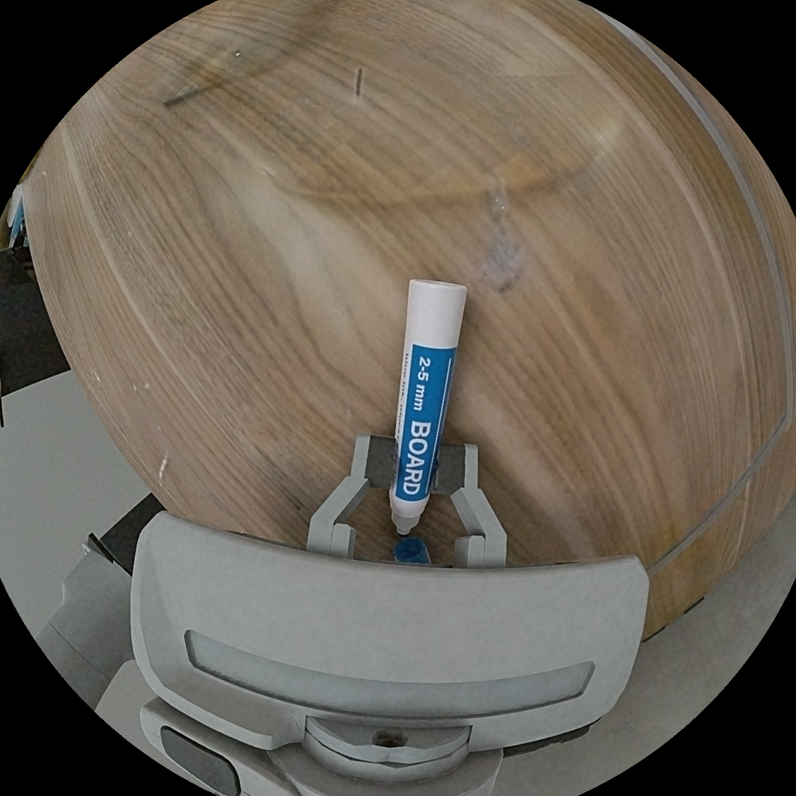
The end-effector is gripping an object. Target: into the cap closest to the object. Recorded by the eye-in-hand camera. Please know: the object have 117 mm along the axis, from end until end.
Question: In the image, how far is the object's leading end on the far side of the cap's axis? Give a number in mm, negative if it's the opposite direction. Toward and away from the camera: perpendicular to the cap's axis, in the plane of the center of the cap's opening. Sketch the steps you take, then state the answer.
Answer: Leading end at [402, 537], cap at [408, 548]
Gap along the axis ≈ 10.6 mm
Pushed straight in, it lands at [407, 551]
Its miss has a component of 1.8 px toward the camera
Scale that way ≈ 1.29 px/mm
Offset = 1.8 / 1.29 = 1.4 mm
Answer: -1.4

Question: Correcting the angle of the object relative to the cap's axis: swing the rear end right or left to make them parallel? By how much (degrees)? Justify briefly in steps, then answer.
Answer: Leading end at [402, 537]
50 mm back along its center line: [414, 460]
If it were straight, that would be at [371, 453]
The difference has a component of 36.9 px right
At about 2.44 px/mm, that's 36.9 / 2.44 = 15.1 mm
Its rear end leans asin(15.1 / 50) = 18° that way, so its leading end points left
Answer: left, 18°

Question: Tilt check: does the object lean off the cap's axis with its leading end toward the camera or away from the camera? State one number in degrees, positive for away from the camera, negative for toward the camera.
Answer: 14
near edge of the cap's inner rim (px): [412, 557]
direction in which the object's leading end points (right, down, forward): [-0.09, 0.90, 0.43]
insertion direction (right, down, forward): [0.26, 0.92, 0.28]
